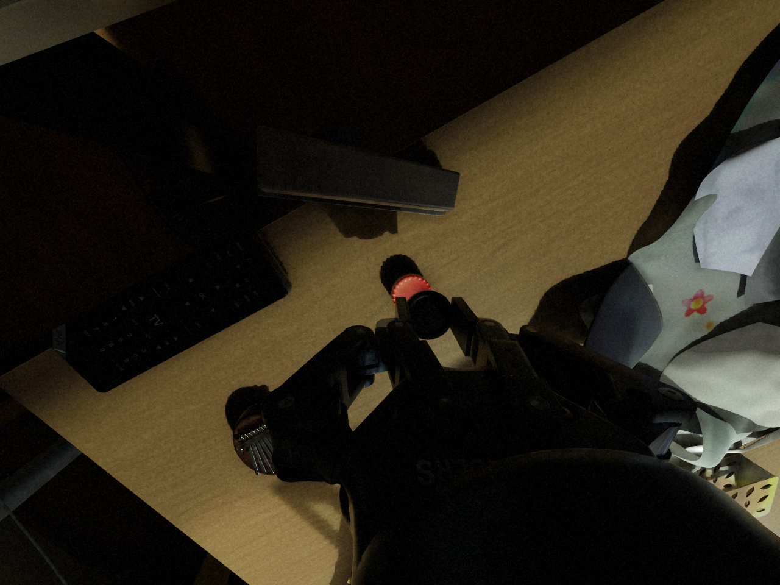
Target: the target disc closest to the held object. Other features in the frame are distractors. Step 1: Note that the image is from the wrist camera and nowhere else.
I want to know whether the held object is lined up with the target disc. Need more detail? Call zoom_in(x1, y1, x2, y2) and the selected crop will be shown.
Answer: zoom_in(370, 260, 480, 370)
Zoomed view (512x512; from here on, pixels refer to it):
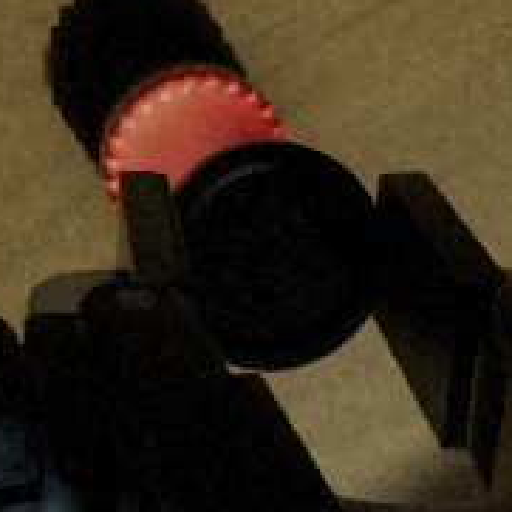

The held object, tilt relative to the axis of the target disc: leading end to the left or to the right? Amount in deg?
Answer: 3° right

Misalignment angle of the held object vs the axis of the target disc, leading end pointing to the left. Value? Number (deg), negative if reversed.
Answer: -3

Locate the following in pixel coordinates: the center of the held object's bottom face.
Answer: (264, 250)

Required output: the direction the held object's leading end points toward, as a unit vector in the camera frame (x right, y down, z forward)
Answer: [-0.04, -0.06, 1.00]

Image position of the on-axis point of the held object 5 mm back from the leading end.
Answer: (271, 256)

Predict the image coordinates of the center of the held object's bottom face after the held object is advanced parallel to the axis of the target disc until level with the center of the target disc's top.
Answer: (217, 177)

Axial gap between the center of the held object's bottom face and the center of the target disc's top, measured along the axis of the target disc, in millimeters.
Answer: 34.2 mm

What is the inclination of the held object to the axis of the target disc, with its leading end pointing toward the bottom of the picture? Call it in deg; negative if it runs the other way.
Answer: 13

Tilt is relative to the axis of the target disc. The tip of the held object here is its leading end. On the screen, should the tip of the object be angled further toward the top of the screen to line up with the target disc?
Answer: Yes

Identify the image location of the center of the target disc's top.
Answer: (197, 164)

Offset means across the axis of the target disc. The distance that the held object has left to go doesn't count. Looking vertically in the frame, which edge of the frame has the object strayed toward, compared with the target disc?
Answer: The bottom edge

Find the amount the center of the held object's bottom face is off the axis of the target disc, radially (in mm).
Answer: 4.2
